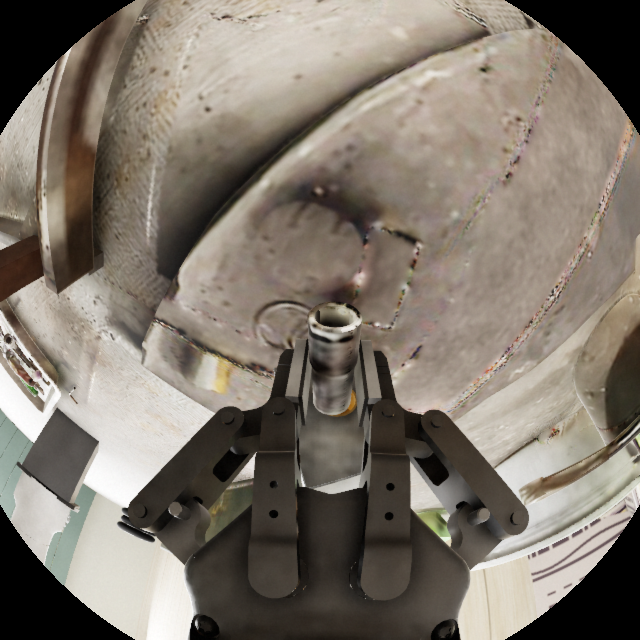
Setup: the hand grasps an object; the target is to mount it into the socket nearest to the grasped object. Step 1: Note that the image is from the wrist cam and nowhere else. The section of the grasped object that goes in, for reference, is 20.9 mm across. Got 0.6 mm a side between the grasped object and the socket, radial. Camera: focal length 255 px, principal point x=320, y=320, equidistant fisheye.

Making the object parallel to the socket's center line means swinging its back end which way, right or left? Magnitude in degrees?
1° left

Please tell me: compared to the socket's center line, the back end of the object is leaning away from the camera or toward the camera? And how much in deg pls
1° toward

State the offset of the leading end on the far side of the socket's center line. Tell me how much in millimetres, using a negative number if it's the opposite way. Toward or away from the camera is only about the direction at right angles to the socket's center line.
-5.0

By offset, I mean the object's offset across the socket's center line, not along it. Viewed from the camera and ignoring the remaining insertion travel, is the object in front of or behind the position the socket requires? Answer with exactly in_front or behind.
in_front
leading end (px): x=331, y=401
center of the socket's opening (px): x=336, y=399
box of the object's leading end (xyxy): [313, 387, 350, 416]
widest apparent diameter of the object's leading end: 37 px
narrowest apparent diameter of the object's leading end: 29 px
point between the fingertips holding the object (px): x=333, y=362
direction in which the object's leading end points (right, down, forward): [0.01, 0.82, 0.57]

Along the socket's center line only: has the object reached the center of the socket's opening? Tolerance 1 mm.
no
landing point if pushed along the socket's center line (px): x=331, y=406
